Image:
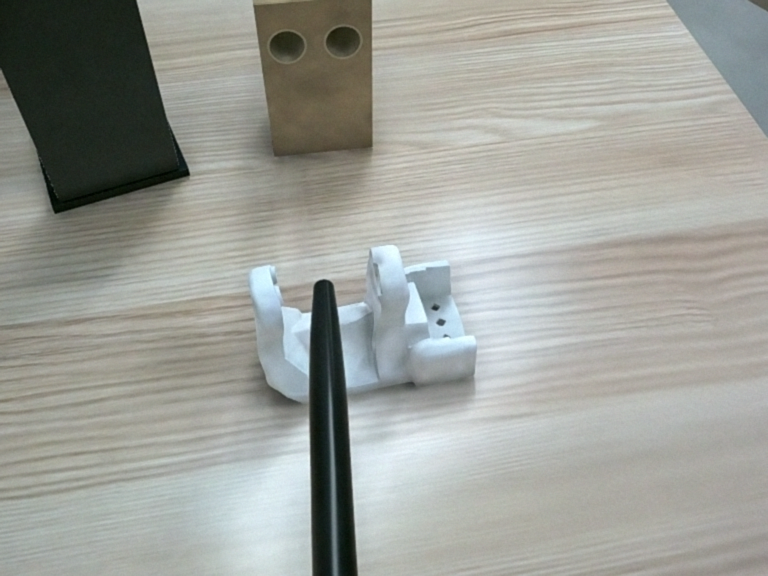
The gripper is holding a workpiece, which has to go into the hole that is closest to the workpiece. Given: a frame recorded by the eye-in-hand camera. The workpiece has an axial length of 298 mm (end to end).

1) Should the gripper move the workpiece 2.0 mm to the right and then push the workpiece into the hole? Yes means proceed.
No. That move goes the wrong way. Tilt the workpiece's tail end 4 degrees to the right and 7 degrees further from the camera, pivoting on its leading end. Move the workpiece 2.0 mm to the left. Then slide it straight in.

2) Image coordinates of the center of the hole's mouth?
(287, 46)

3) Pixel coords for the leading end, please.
(323, 283)

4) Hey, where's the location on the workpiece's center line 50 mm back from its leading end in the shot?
(328, 403)

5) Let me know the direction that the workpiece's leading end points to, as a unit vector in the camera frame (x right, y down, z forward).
[-0.08, -0.72, 0.69]

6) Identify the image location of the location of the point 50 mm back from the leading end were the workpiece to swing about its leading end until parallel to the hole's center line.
(341, 412)

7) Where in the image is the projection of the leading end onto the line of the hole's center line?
(317, 284)

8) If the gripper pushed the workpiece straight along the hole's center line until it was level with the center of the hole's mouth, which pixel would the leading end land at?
(291, 46)
